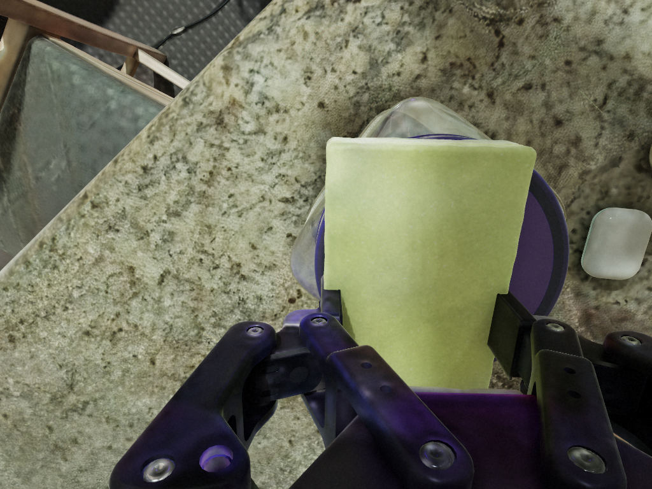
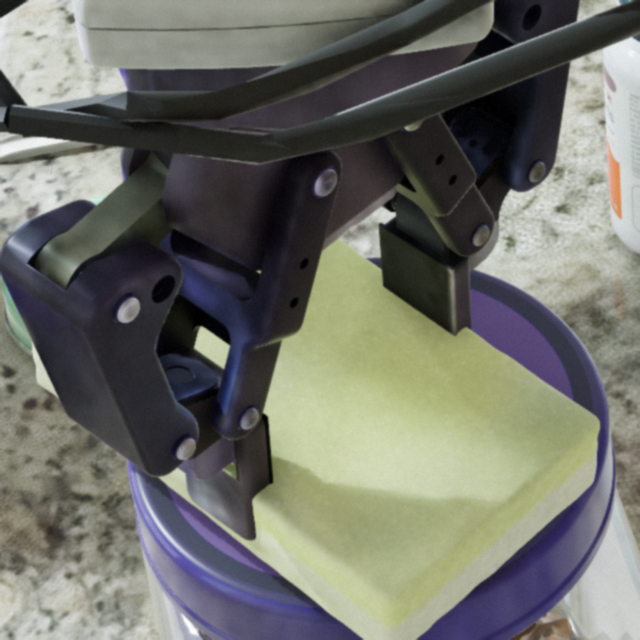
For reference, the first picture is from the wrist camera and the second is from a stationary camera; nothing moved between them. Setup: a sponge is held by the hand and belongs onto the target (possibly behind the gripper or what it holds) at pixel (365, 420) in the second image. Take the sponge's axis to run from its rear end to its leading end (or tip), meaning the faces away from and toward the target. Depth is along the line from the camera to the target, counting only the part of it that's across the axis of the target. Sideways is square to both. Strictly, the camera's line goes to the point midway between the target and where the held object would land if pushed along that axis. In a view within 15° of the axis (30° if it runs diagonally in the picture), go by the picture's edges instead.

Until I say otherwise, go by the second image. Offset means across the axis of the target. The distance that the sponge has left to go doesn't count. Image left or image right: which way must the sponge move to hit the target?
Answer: Image right
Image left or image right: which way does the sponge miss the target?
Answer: Image left
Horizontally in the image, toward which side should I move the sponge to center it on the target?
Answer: The right.
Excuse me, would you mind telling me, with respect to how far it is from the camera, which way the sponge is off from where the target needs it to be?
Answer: Too near the camera
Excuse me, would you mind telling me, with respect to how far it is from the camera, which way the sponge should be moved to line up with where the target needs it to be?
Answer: Farther from the camera
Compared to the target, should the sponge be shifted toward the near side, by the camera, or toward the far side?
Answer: Toward the far side, 11.4 mm.
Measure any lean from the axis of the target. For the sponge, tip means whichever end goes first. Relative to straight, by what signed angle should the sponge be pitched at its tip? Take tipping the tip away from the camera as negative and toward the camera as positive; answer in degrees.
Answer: +3°
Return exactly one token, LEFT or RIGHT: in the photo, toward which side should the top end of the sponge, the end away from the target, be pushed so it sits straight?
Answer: LEFT
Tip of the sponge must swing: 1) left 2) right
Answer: 2
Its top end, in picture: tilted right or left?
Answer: right
